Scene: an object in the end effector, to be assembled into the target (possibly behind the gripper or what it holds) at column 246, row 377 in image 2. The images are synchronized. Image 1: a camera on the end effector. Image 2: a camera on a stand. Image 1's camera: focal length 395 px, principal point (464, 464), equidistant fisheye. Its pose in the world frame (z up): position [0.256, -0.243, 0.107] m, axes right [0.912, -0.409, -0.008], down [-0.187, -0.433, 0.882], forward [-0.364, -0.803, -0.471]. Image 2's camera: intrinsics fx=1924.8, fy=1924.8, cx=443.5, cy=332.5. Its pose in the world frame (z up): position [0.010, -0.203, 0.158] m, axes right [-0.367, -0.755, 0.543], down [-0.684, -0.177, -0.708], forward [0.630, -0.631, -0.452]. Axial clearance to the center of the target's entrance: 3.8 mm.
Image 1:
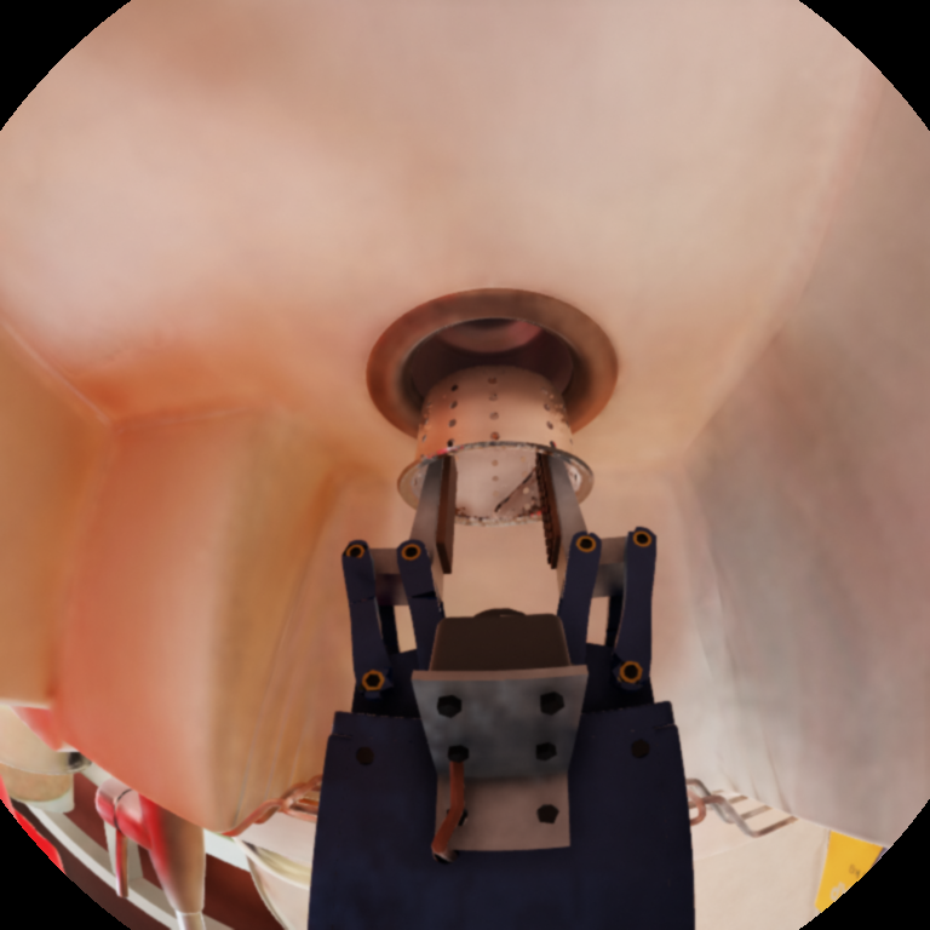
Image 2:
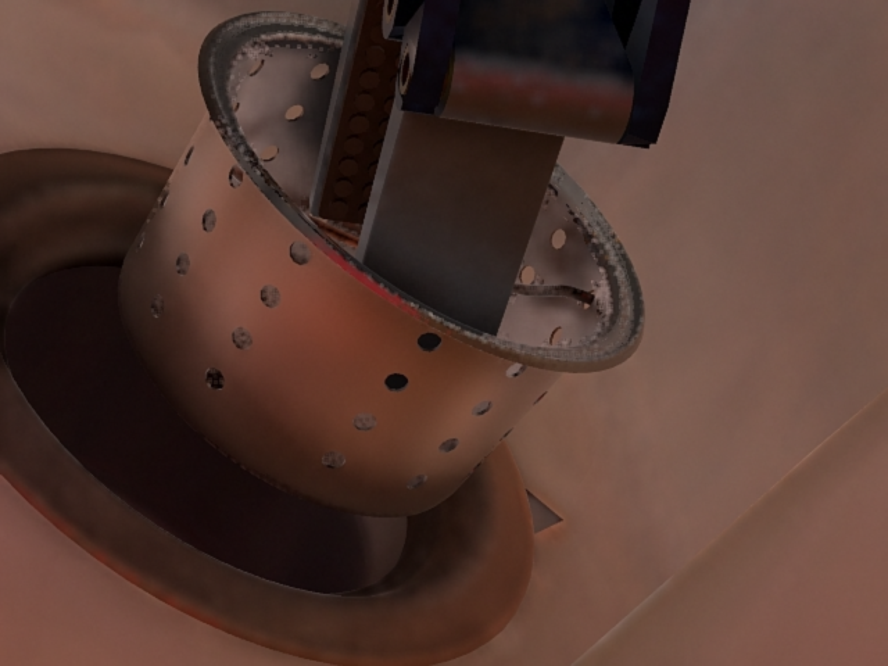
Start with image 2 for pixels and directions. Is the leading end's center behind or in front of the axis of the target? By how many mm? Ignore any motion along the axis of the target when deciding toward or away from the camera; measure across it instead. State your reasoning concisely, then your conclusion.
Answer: Image 2: leading end at (290, 374), target at (246, 377)
Image 1: leading end at (493, 409), target at (493, 394)
Let g be the gap along the axis, d the offset away from image 2's camera, and s the offset to the right in image 2
s ≈ 5.4 mm
In image 2 it looks 4.3 mm out along the axis: 0.85 g + 0.52 d - 0.01 s = 4.3
In image 1 it looks -0.1 mm across the axis (right is positive): 0.93 d - 0.37 s = -0.1
Solving: g = 3.9 mm, d = 2.0 mm
Final answer: behind, 2.0 mm
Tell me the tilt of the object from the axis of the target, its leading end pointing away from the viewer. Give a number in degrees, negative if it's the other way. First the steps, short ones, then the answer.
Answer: Leading end at (290, 374)
20 mm back along its center line: (356, 285)
If it were straight, that would be at (356, 284)
The difference has a component of 0.1 px toward the viewer
At about 2.96 px/mm, that's 0.1 / 2.96 = 0.0 mm
Its tail end leans asin(0.0 / 20) = 0° that way
Final answer: 0
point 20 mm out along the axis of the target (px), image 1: (494, 432)
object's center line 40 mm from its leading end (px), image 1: (496, 489)
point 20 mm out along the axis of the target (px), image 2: (311, 287)
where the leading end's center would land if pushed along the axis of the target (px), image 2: (278, 391)
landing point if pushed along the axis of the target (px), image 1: (493, 402)
